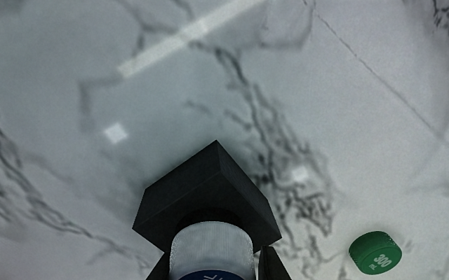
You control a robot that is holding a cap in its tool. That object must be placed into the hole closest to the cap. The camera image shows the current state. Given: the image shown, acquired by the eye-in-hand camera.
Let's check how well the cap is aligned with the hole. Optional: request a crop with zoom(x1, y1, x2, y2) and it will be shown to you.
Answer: zoom(110, 120, 270, 280)
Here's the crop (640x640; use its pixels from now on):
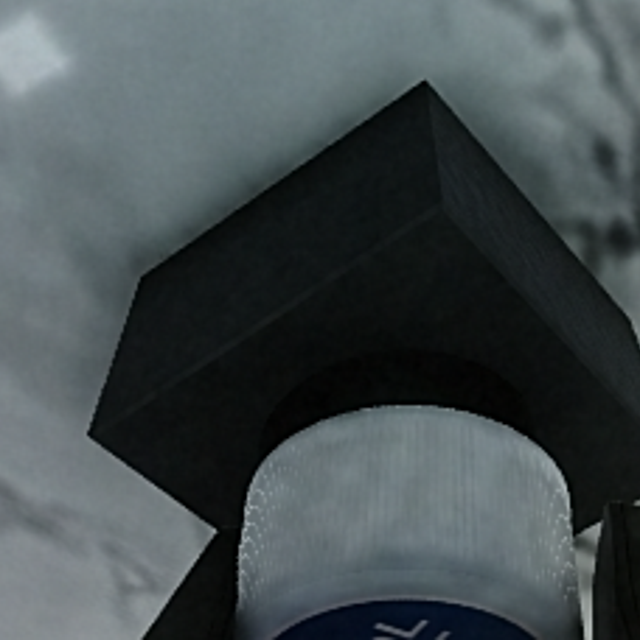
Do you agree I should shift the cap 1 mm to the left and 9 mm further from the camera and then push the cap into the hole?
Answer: No. Swing the cap's tail end 4° to the right and 5° nearer to the camera, pivoting on its leading end. Then make that move, and slide it straight in.
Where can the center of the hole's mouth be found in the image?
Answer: [399, 457]
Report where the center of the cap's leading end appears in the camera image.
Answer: [408, 511]
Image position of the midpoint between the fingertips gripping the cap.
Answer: [409, 575]
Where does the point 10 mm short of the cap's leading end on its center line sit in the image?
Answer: [406, 617]
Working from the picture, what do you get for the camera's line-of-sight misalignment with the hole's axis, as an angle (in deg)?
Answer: 48°
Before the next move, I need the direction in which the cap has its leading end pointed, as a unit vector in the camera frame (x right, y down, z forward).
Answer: [-0.02, -0.52, 0.86]
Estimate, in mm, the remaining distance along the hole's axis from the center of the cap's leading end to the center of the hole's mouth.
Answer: 14 mm
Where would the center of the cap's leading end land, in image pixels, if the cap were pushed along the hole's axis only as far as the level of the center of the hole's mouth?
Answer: [402, 400]
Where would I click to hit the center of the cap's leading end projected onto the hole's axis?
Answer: [404, 571]
